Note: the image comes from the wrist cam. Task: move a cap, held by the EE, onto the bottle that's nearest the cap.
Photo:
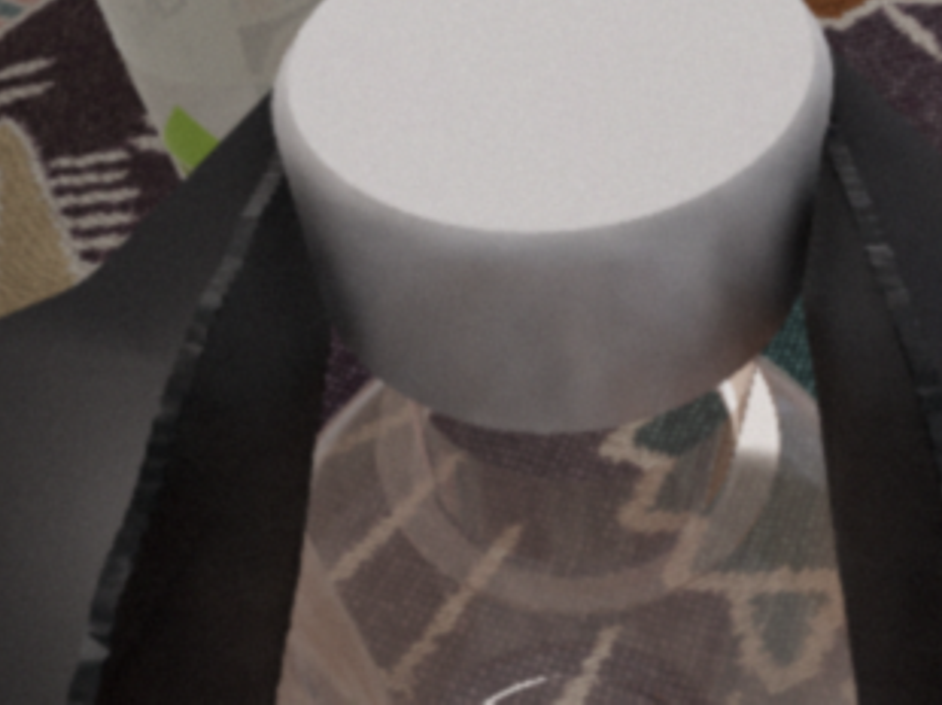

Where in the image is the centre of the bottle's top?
(580, 421)
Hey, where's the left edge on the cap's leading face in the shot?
(319, 231)
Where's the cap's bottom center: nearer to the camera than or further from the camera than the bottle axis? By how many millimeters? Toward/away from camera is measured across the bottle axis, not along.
3.9 mm nearer
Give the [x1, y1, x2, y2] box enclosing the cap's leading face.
[317, 76, 810, 432]
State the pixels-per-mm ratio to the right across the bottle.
11.1
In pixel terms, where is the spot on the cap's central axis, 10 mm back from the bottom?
(553, 113)
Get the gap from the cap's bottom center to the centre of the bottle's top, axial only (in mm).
33.5
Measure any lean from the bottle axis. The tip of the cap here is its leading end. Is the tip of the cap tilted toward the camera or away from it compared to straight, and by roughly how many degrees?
Toward the camera, 4°
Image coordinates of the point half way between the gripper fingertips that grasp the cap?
(558, 61)
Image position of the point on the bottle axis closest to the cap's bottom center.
(581, 183)
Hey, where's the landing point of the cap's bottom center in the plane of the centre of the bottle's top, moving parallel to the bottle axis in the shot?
(564, 459)
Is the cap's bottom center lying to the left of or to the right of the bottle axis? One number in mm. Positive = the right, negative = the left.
-1.4
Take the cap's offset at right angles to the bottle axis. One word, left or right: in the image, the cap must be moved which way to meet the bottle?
right
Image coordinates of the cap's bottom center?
(561, 227)
